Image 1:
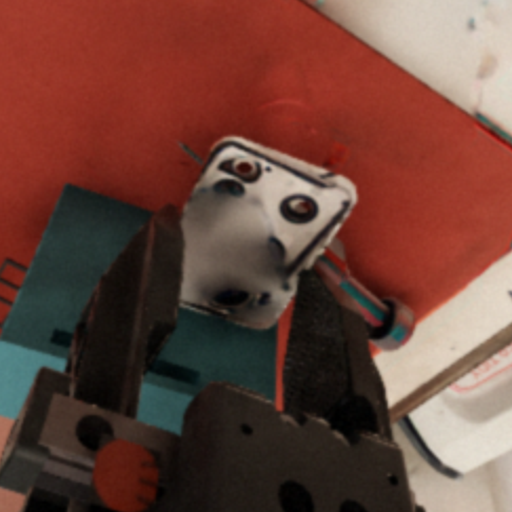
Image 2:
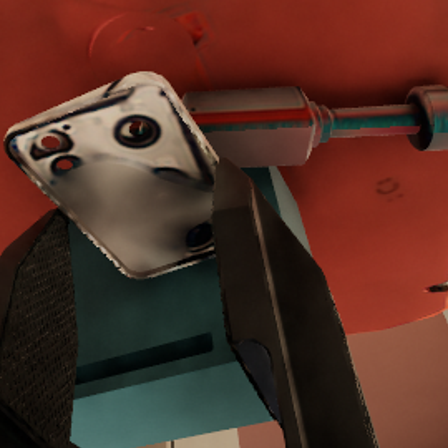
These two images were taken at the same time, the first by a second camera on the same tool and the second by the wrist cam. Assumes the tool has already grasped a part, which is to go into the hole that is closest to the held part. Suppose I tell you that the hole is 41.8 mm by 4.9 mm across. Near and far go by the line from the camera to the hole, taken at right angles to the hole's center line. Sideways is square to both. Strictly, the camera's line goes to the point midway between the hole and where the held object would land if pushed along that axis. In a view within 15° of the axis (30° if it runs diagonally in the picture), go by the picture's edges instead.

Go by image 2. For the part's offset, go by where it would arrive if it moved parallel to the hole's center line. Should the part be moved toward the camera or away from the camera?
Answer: toward the camera
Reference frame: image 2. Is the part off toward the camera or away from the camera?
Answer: away from the camera
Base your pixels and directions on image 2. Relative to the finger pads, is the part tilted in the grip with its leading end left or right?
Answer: Right
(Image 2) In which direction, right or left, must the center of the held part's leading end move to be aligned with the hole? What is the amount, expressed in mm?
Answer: 29.4 mm left
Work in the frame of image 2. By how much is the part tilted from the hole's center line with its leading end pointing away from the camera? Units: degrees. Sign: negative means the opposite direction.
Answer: 2
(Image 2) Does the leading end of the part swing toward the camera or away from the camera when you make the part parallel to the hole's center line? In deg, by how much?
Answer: 2 degrees toward
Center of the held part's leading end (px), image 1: [207, 311]
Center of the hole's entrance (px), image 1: [127, 357]
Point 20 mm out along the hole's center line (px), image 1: [148, 312]
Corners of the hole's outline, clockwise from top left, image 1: [54, 328], [200, 371], [198, 386], [49, 342]
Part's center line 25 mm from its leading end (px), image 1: [238, 259]
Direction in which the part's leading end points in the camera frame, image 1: [-0.37, 0.70, 0.62]
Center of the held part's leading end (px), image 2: [198, 258]
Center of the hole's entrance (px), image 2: [136, 360]
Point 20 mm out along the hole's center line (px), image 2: [94, 323]
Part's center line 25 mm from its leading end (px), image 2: [155, 206]
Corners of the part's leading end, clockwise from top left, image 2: [139, 273], [260, 233], [262, 243], [139, 282]
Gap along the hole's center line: 1.7 mm
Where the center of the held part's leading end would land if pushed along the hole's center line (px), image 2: [200, 262]
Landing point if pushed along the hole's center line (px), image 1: [205, 315]
